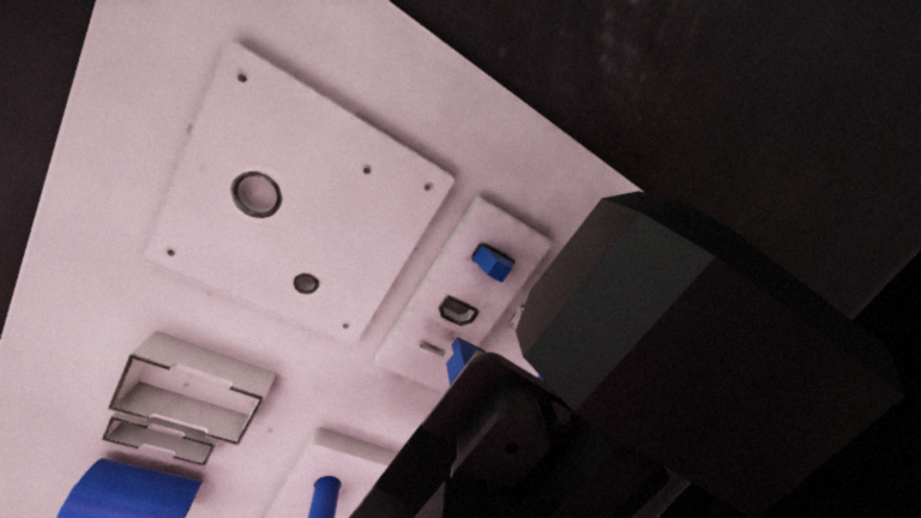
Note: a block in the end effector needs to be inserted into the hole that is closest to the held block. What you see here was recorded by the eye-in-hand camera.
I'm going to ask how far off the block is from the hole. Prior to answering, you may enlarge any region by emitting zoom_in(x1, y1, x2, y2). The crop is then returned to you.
zoom_in(410, 280, 530, 400)
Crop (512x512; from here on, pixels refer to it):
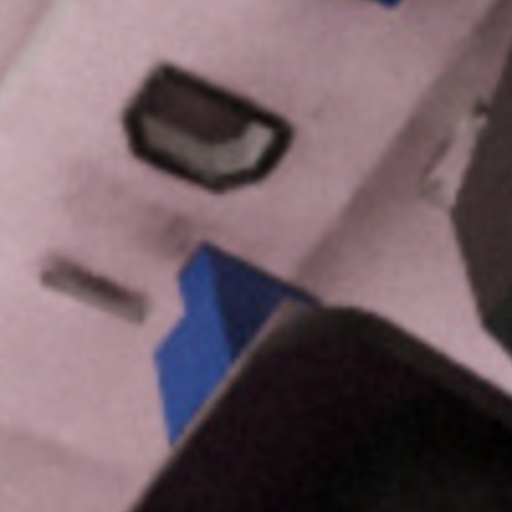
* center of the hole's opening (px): (202, 133)
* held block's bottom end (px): (242, 297)
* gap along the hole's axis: 28.9 mm
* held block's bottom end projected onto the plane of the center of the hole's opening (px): (209, 168)
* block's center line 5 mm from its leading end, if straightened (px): (249, 323)
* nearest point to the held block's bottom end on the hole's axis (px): (235, 258)
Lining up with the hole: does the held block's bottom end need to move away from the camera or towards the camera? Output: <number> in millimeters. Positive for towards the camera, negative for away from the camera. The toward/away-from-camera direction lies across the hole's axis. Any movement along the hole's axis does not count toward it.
+5.6
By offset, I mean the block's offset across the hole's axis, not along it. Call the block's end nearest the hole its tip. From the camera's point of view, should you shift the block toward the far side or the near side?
The near side
